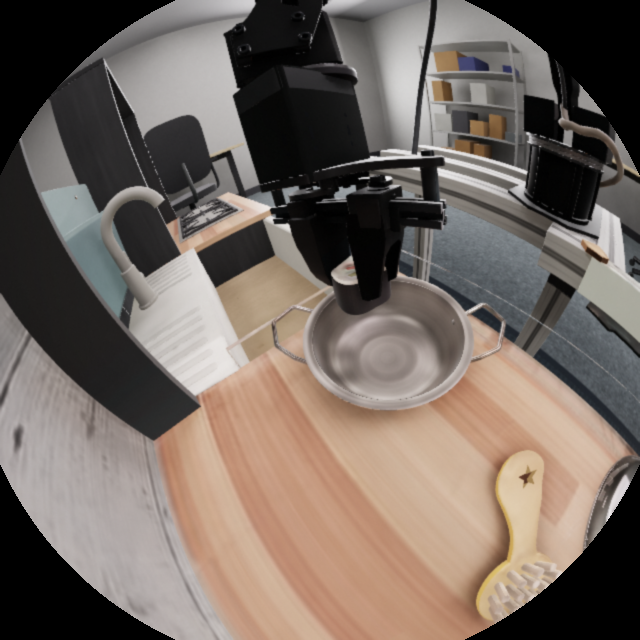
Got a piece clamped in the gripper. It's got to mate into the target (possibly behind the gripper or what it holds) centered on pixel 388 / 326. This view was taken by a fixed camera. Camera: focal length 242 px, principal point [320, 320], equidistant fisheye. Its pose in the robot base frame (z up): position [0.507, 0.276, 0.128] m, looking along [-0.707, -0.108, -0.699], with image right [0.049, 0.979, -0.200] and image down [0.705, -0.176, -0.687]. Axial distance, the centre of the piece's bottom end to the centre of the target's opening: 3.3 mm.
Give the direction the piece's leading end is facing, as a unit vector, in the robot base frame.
[0.12, 0.02, -0.99]

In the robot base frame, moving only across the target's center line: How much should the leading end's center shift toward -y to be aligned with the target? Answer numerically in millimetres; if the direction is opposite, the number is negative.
-9.4

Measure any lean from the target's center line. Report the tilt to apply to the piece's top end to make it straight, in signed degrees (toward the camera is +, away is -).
+7°

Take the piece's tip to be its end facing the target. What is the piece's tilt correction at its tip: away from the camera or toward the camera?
The tip needs 7° away from the camera.

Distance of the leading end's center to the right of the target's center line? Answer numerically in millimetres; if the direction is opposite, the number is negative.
-13.3

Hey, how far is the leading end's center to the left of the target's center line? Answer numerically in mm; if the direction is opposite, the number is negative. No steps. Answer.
+13.3

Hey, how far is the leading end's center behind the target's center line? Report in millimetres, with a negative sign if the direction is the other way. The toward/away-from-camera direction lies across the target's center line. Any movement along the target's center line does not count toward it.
+21.2

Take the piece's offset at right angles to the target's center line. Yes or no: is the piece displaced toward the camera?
No

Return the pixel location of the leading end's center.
[363, 297]

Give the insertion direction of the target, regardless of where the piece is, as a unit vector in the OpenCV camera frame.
[0.20, 0.69, 0.70]

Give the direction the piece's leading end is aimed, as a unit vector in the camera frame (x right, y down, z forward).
[0.23, 0.76, 0.60]

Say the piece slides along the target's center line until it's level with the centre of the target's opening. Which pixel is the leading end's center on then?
[364, 301]

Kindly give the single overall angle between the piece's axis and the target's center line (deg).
7
